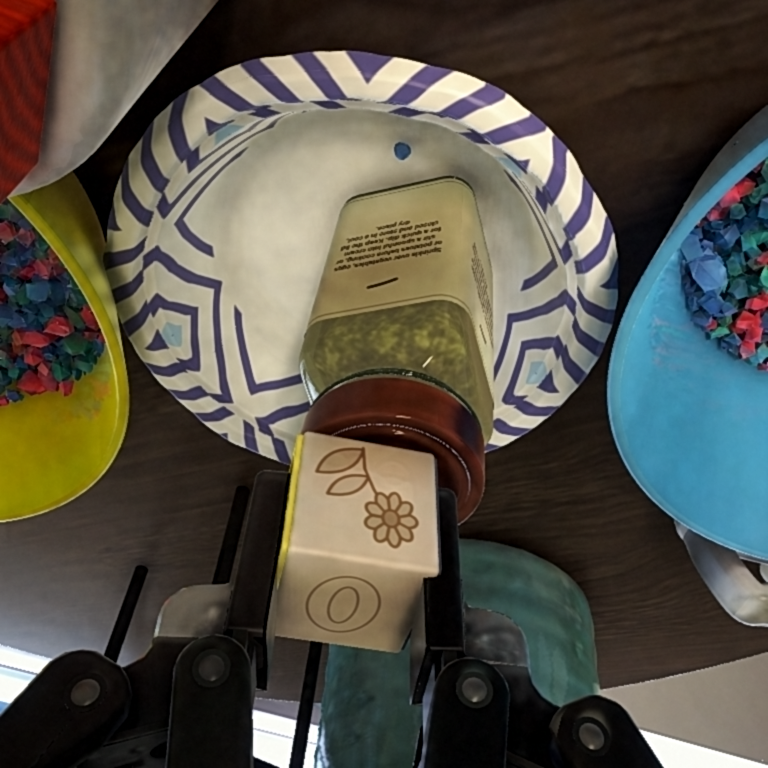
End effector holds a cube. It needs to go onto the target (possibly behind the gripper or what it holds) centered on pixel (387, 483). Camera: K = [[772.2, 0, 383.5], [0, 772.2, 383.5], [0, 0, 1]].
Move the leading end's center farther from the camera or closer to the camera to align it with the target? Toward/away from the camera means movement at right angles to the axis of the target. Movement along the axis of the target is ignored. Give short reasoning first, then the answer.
Leading end at (353, 486), target at (387, 483)
Gap along the axis ≈ 4.3 mm
Pushed straight on, it lands at (356, 471)
Its miss has a component of 8.0 px closer to the camera
Scale that way ≈ 2.89 px/mm
Offset = 8.0 / 2.89 = 2.8 mm
So: farther
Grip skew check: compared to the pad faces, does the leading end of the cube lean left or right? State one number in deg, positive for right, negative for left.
0
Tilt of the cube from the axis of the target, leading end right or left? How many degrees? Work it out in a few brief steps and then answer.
Leading end at (353, 486)
20 mm back along its center line: (349, 562)
If it were straight, that would be at (341, 562)
The difference has a component of 7.1 px right
At about 4.98 px/mm, that's 7.1 / 4.98 = 1.4 mm
Its rear end leans asin(1.4 / 20) = 4° that way, so its leading end points left
So: 4 deg left
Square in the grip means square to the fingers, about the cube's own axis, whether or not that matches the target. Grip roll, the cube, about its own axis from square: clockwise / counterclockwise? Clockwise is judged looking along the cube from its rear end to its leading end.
clockwise
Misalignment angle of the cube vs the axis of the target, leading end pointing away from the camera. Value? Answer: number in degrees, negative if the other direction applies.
1
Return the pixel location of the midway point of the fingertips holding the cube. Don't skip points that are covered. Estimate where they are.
(353, 505)
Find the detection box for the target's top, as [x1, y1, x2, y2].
[291, 415, 484, 542]
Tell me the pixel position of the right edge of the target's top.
(483, 497)
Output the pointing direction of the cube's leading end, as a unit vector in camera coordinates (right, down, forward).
[0.02, -0.66, 0.75]
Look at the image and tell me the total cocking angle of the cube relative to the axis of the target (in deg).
4
